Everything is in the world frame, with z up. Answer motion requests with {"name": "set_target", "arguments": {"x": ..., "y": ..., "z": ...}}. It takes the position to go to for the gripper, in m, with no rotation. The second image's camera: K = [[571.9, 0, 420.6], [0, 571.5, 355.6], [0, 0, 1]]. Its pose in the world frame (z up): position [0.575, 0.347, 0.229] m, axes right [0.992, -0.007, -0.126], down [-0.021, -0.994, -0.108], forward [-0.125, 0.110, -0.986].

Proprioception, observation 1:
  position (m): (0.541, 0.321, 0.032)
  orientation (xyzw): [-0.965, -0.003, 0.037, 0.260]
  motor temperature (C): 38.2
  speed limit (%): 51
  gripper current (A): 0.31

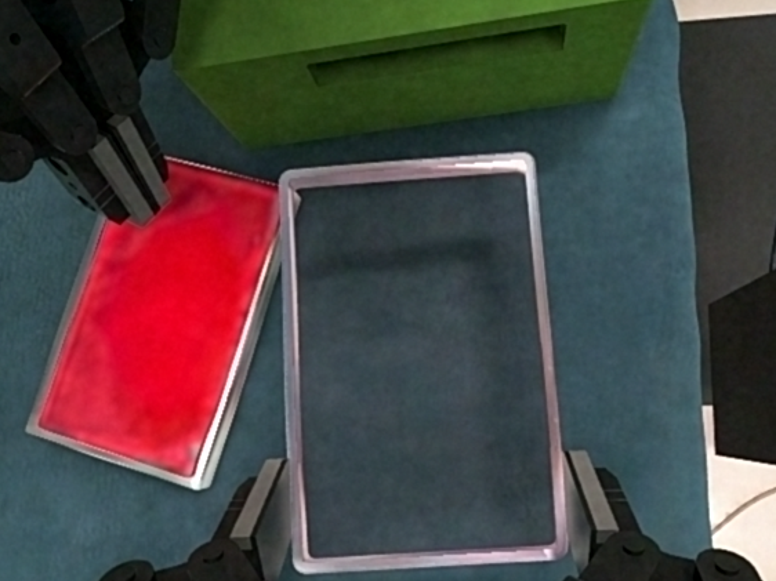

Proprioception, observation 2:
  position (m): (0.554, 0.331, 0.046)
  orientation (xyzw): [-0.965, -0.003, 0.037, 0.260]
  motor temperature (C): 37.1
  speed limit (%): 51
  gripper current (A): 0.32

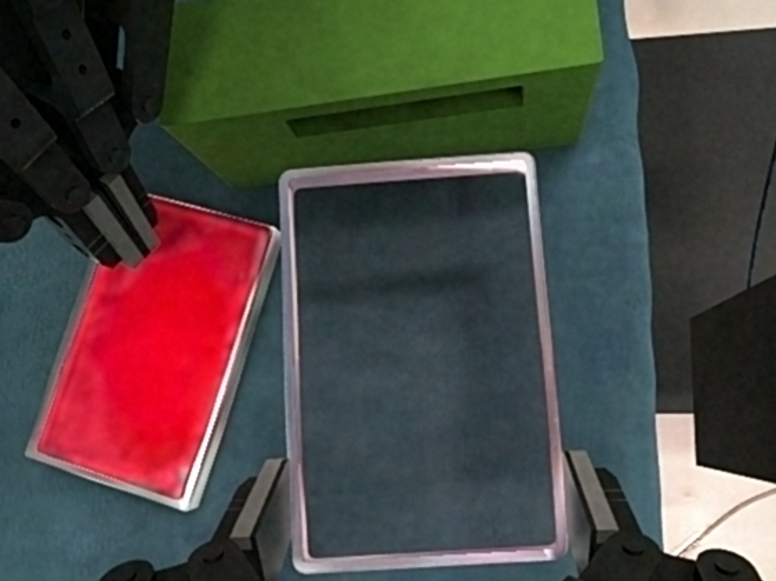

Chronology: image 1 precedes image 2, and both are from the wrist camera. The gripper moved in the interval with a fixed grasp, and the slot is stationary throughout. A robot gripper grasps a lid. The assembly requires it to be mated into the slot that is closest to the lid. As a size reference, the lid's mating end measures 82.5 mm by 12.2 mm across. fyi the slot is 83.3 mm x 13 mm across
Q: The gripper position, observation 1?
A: (0.541, 0.321, 0.032)
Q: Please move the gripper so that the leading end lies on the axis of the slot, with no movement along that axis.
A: {"name": "set_target", "arguments": {"x": 0.554, "y": 0.331, "z": 0.036}}
